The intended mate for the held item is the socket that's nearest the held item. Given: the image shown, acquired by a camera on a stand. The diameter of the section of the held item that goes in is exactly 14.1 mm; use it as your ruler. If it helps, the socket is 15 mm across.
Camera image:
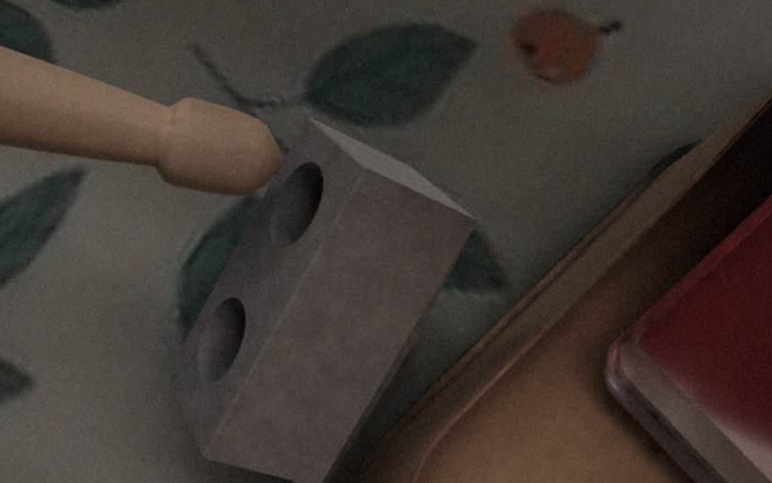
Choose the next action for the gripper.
Tilt the held item's rear end 10 deg up in the image and 13 deg towards the camera, pivoting on its leading end. Move the held item 5 mm down in the image. Then guide it straight in.
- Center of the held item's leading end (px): [280, 165]
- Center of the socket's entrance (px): [295, 204]
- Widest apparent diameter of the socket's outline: 91 px
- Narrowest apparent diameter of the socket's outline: 42 px
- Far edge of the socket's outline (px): [277, 195]
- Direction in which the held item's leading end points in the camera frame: [0.93, 0.22, 0.30]
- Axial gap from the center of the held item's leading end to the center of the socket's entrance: 6 mm
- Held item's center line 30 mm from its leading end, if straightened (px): [107, 87]
